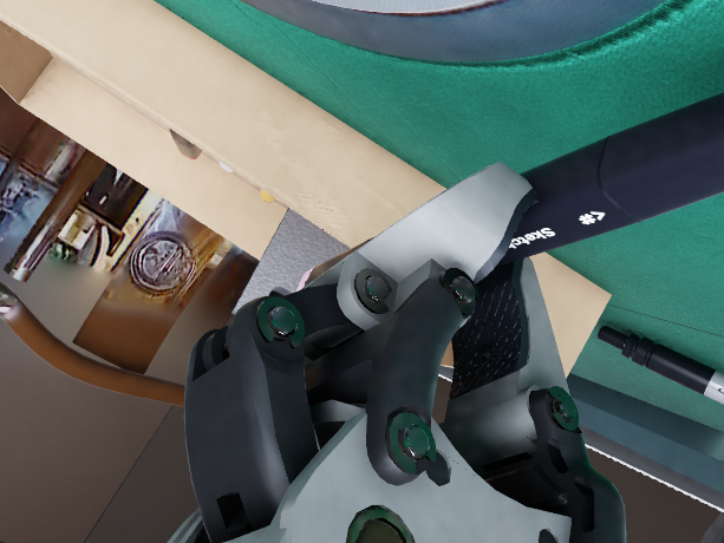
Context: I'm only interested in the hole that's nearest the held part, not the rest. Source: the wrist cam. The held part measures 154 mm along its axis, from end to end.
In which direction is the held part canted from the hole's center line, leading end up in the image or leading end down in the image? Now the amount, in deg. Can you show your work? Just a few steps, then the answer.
Leading end at [313, 292]
50 mm back along its center line: [410, 257]
If it were straight, that would be at [337, 283]
The difference has a component of 28.5 px up in the image
At about 3.82 px/mm, that's 28.5 / 3.82 = 7.5 mm
Its tail end leans asin(7.5 / 50) = 9° that way, so its leading end points down in the image
So: Down, 9°
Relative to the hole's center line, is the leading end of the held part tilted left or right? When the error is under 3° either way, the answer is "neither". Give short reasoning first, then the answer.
Leading end at [313, 292]
50 mm back along its center line: [410, 257]
If it were straight, that would be at [337, 283]
The difference has a component of 77.8 px right
At about 3.77 px/mm, that's 77.8 / 3.77 = 20.6 mm
Its tail end leans asin(20.6 / 50) = 24° that way, so its leading end points left
So: Left
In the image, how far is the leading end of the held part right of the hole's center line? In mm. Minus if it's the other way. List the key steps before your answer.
Leading end at [313, 292], hole at [281, 305]
Gap along the axis ≈ 125.3 mm
Pushed straight in, it lands at [283, 305]
Its miss has a component of 1.7 px right
Scale that way ≈ 2.05 px/mm
Offset = 1.7 / 2.05 = 0.8 mm
So: 0.8
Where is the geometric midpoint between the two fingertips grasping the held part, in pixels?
[466, 222]
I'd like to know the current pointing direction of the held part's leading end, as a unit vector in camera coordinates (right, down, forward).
[-0.52, 0.24, 0.82]
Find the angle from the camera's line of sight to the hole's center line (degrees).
5°
